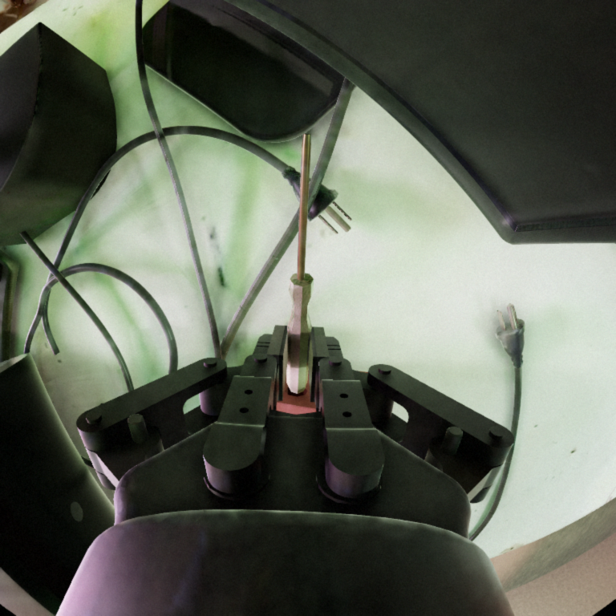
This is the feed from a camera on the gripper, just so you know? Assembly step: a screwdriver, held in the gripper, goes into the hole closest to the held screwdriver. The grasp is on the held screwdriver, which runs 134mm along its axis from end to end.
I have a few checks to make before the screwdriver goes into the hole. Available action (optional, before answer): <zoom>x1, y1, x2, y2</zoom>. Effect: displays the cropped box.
<zoom>250, 310, 370, 430</zoom>
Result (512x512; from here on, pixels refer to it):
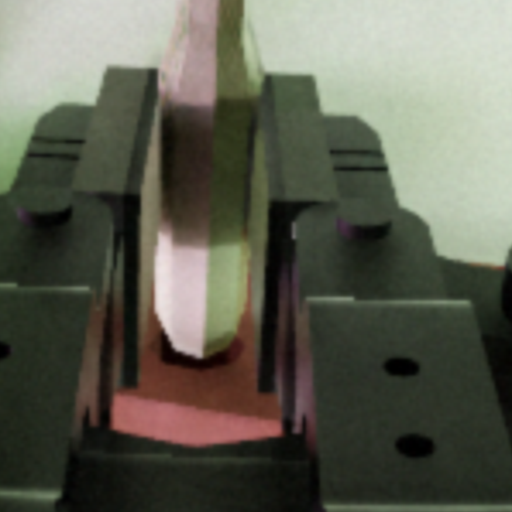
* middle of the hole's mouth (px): (196, 346)
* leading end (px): (199, 325)
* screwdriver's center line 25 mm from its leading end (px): (203, 208)
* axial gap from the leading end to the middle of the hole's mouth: 3.1 mm
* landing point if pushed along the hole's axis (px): (199, 346)
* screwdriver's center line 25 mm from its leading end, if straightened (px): (203, 154)
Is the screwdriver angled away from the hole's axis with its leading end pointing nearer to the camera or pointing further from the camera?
further
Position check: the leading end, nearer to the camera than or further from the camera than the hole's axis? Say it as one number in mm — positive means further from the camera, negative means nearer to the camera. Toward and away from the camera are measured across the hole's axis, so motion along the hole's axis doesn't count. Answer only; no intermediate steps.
0.1
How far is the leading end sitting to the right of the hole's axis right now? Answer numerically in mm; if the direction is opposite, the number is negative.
0.4
